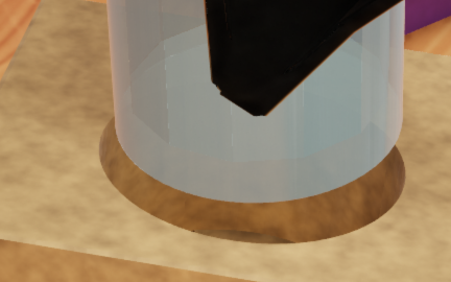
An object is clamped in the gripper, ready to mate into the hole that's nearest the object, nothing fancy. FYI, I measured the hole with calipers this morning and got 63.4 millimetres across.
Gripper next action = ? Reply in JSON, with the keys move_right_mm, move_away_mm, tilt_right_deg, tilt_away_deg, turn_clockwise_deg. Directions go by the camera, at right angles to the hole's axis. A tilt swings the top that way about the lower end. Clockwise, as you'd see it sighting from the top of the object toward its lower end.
{"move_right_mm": -0.3, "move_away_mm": -8.5, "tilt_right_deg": 6, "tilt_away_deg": 5, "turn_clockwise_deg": 0}
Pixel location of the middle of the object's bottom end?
(258, 116)
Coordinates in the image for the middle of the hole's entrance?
(252, 157)
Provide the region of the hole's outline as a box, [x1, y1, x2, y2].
[99, 81, 405, 243]
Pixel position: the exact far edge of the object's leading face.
(265, 37)
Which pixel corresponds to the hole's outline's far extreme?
(260, 82)
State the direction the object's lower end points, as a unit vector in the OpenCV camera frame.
[0.04, 0.80, 0.60]
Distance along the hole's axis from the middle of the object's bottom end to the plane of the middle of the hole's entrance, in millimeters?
5.0 mm
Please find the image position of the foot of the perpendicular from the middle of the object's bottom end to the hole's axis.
(254, 136)
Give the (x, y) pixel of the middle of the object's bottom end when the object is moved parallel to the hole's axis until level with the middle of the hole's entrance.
(256, 137)
